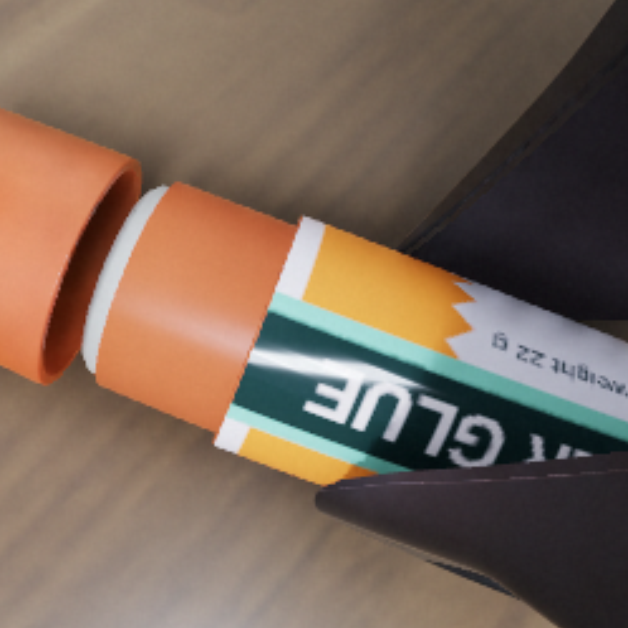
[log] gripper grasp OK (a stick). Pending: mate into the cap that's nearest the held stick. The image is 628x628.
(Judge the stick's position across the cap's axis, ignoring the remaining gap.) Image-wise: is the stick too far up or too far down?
Too far up

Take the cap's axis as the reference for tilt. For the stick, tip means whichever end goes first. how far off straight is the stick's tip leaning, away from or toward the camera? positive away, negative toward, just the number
+1.9°

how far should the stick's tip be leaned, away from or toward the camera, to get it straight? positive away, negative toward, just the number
-1.9°
